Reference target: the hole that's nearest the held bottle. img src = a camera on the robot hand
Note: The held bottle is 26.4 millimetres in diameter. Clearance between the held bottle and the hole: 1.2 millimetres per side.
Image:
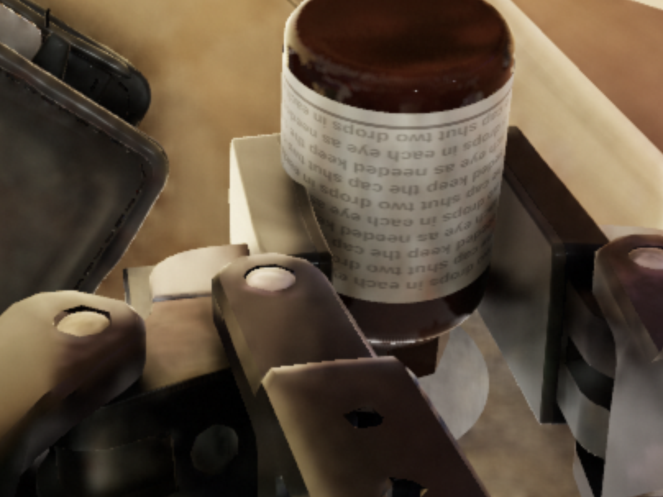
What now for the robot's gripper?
Tilt the held bottle's rear end 3 degrees toward the viewer, pivoting on its leading end. Move the held bottle 3.3 mm toward the viewer. Then slide it straight in.
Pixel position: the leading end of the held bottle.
(378, 338)
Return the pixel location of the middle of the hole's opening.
(375, 370)
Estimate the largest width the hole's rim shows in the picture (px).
225 px
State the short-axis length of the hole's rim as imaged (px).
164 px
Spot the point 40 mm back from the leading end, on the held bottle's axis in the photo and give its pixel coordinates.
(396, 76)
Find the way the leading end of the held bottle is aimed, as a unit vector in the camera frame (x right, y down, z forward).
[0.02, 0.87, 0.50]
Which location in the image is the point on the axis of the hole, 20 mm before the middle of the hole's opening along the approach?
(384, 254)
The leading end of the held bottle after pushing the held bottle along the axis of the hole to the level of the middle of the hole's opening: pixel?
(377, 351)
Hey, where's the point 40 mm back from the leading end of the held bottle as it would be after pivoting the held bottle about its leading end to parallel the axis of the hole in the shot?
(397, 86)
